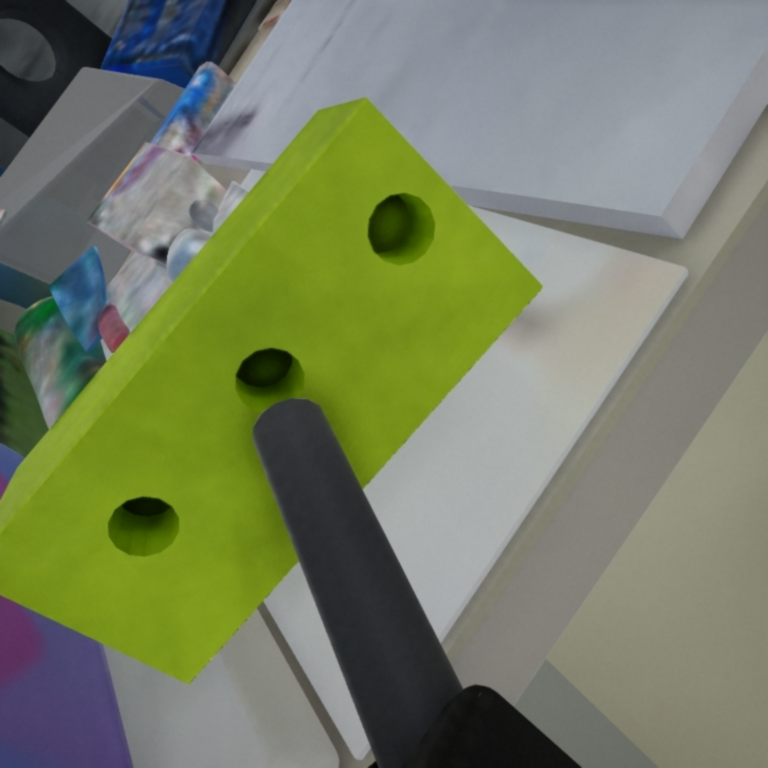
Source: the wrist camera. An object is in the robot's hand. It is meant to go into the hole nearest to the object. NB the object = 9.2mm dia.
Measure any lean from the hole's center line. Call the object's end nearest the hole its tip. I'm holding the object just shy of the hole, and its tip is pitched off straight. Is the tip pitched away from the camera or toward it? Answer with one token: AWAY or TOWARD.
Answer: TOWARD

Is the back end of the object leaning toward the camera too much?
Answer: No

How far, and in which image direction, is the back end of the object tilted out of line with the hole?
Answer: 3° to the right

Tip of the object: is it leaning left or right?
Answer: Left.
